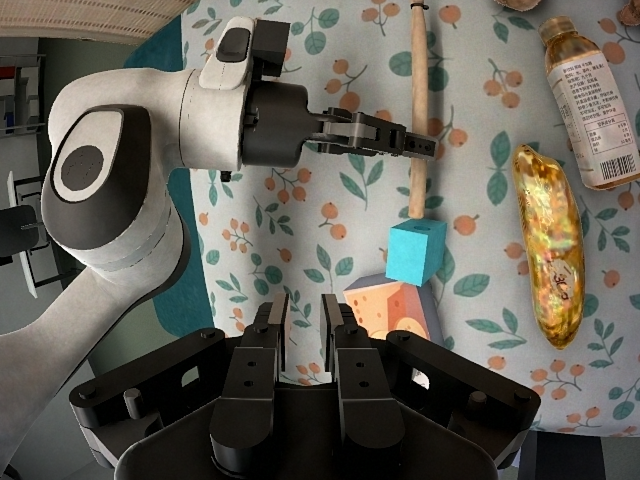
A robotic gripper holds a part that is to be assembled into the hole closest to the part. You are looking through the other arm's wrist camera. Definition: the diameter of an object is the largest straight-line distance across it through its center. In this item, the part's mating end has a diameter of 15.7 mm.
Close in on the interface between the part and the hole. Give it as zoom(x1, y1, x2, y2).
zoom(360, 150, 460, 250)
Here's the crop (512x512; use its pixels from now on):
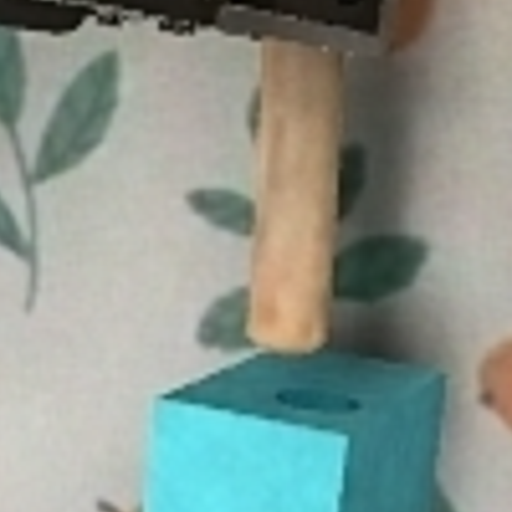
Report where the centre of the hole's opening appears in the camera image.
(318, 401)
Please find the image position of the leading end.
(286, 353)
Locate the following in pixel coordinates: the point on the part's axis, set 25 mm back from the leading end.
(294, 226)
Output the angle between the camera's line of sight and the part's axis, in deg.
78
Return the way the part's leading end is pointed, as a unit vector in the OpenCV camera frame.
[0.00, 0.96, 0.29]
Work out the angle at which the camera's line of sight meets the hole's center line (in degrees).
77
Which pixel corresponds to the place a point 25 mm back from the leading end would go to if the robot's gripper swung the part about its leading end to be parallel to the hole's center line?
(297, 226)
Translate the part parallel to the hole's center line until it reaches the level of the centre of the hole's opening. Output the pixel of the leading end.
(281, 398)
